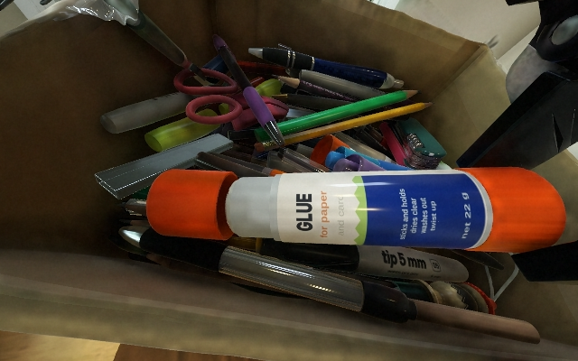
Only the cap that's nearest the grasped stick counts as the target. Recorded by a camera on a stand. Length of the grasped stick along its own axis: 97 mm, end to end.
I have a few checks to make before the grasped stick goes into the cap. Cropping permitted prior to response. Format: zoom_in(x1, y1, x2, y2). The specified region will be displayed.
zoom_in(160, 51, 470, 361)
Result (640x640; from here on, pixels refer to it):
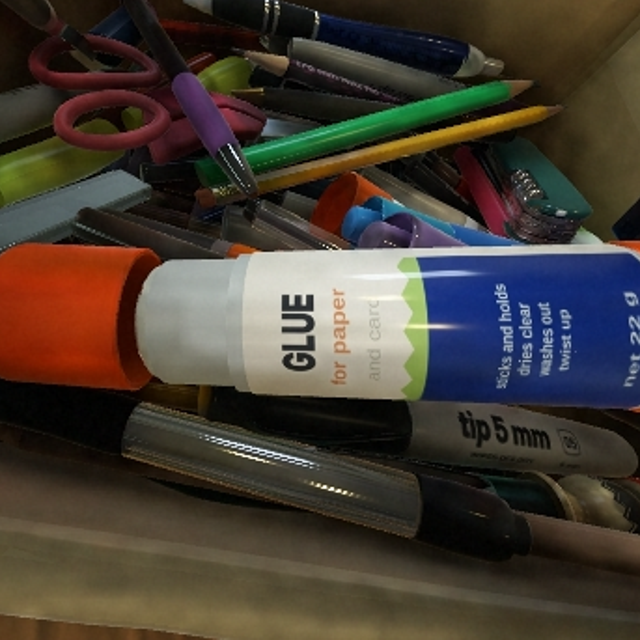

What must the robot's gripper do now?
Swing the grasped stick's rear end 3 degrees down in the image and 7 degrees away from the camera, pivoting on its leading end. Shift the grasped stick 1 mm up in the image and 1 mm toward the camera. Then push it straight in.

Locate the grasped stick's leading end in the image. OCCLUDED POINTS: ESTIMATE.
[160, 320]

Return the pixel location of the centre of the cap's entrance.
[146, 317]

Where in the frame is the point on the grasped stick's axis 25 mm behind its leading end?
[282, 318]

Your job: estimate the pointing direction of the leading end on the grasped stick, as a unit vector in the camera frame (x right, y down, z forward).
[-0.98, 0.04, 0.19]

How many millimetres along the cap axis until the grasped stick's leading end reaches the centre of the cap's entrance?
2 mm

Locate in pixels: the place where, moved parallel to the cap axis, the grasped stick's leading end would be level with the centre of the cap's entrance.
[149, 320]

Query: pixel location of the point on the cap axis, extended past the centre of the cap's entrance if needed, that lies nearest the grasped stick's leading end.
[158, 317]

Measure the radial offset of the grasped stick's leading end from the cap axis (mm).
2
